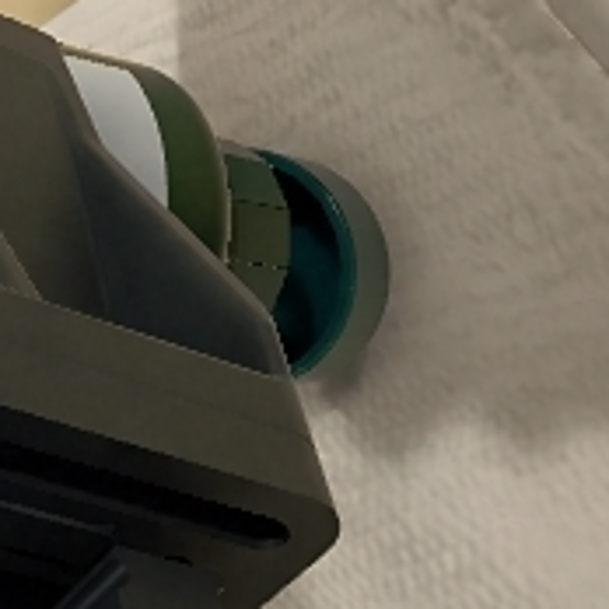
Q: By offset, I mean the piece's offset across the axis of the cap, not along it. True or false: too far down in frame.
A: False
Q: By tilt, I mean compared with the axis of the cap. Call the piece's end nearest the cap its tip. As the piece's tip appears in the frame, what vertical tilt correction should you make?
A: Tip tilted up
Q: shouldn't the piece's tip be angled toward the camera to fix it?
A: no
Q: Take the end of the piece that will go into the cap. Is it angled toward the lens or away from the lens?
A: Toward the lens
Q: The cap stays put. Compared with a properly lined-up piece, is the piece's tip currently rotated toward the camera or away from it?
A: The tip is rotated 21° toward the camera.
